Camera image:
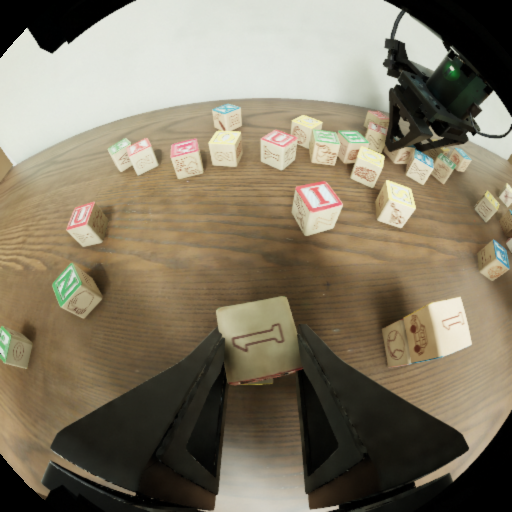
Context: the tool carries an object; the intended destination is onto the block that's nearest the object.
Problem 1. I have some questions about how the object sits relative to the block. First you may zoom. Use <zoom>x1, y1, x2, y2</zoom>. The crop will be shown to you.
<zoom>180, 270, 320, 410</zoom>
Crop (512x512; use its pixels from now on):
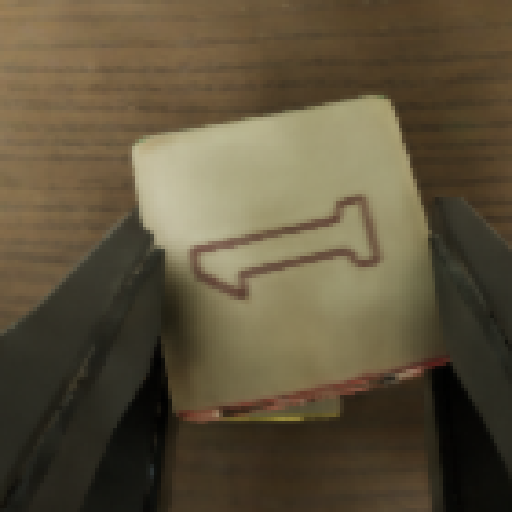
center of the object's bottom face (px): (284, 297)
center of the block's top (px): (233, 318)
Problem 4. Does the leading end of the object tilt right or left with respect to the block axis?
left
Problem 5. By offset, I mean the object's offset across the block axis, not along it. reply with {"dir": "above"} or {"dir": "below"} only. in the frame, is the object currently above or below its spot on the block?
{"dir": "above"}
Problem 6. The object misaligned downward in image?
No
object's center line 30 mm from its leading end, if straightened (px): (282, 269)
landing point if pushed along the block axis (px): (284, 302)
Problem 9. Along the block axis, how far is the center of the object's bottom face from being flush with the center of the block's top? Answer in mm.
Unclear when looking along the axis: probably 6 to 19 mm. A side view would settle it.
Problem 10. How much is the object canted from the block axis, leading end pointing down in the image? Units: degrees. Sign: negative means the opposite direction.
4
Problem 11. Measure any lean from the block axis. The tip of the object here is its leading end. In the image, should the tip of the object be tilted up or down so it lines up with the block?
up
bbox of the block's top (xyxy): [135, 214, 338, 420]
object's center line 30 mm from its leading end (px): (291, 247)
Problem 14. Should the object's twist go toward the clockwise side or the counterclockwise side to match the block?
clockwise
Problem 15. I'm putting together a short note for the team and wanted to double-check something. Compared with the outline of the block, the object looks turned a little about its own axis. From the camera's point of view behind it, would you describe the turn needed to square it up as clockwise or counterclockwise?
Clockwise
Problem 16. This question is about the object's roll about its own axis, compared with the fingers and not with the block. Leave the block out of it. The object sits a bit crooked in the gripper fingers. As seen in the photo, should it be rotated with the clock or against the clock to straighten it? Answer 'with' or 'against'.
with
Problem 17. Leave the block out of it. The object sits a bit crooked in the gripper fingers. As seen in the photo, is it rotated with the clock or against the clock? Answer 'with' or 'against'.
against
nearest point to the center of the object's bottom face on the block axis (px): (229, 314)
